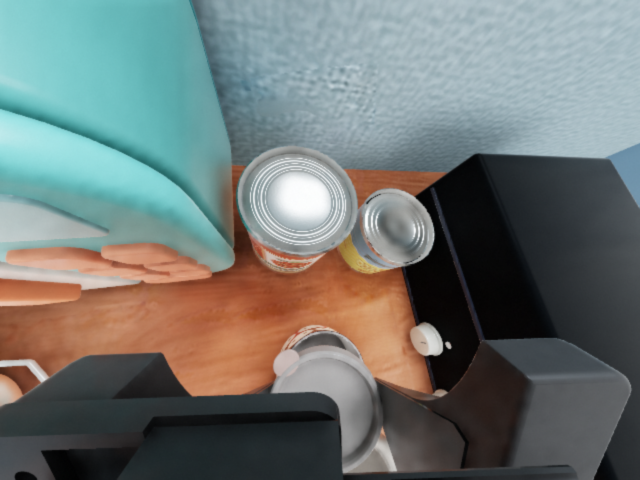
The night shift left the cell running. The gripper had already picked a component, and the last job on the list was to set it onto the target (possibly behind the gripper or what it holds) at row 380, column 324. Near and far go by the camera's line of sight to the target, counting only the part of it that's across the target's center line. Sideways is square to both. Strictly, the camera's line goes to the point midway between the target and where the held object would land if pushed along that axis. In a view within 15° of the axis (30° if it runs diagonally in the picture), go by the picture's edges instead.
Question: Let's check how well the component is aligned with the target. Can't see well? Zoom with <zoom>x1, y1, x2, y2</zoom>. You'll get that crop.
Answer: <zoom>220, 240, 460, 480</zoom>
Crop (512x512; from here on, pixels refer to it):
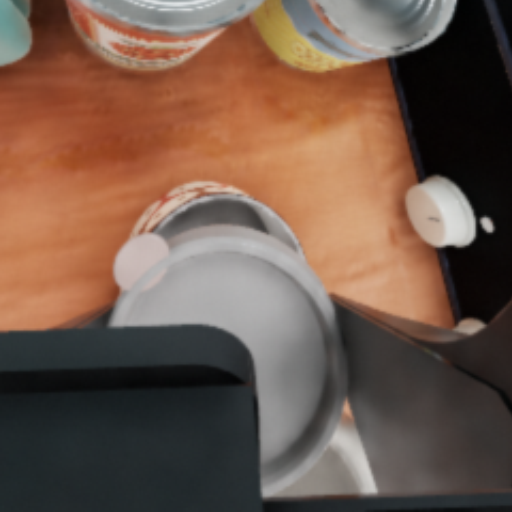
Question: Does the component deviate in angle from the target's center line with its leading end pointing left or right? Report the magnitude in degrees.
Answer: 18° right
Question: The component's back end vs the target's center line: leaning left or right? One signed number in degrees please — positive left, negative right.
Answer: 18
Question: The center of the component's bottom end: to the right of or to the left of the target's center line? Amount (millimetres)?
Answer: 6 mm left
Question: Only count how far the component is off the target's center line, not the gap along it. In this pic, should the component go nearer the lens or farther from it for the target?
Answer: Nearer
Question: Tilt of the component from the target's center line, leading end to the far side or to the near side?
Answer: near side
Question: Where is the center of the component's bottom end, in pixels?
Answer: (223, 343)
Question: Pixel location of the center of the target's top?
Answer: (222, 299)
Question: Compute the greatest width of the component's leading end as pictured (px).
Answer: 248
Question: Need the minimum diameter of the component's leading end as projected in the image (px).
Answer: 230
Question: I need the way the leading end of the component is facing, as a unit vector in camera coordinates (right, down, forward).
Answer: [0.01, 0.09, 1.00]
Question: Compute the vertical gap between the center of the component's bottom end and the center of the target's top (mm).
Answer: 11
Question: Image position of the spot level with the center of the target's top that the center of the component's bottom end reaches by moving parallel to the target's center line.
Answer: (215, 326)
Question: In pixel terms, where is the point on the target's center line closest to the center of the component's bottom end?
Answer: (231, 314)
